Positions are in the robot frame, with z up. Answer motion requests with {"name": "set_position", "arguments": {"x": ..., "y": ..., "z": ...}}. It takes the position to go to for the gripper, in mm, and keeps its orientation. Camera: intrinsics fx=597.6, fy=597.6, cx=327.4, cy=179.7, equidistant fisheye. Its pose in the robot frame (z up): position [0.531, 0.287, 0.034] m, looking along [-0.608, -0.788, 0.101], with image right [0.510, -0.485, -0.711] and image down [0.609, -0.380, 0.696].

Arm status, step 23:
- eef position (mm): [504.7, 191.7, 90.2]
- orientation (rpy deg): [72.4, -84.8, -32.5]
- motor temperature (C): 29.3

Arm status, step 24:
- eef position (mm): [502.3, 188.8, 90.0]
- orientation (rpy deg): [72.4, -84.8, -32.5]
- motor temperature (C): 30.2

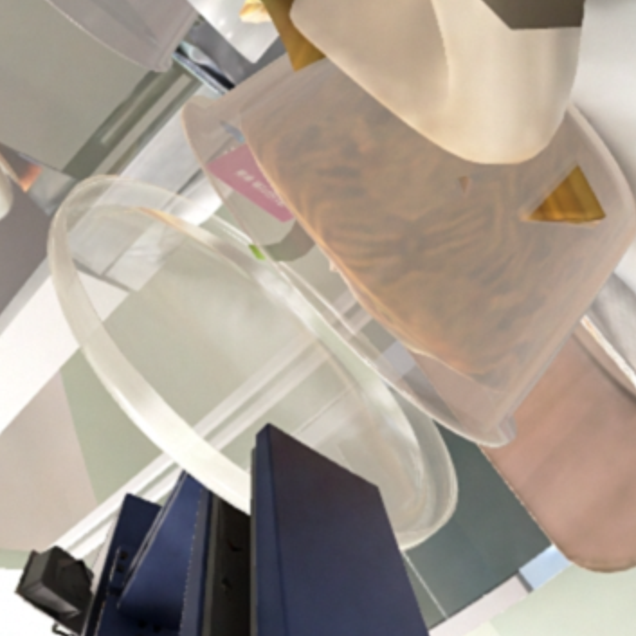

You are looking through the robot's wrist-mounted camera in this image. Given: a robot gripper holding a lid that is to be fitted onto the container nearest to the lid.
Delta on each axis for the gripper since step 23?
[-2.4, -2.9, -0.2]

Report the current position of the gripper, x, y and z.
[502.3, 188.8, 90.0]

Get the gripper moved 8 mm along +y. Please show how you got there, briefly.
Now at [502.3, 188.8, 90.0]
Move by [0.0, 8.0, 0.0]
x: 502.3 + 0.0 = 502.3
y: 188.8 + 8.0 = 196.8
z: 90.0 + 0.0 = 90.0
Answer: {"name": "set_position", "arguments": {"x": 502.3, "y": 196.8, "z": 90.0}}
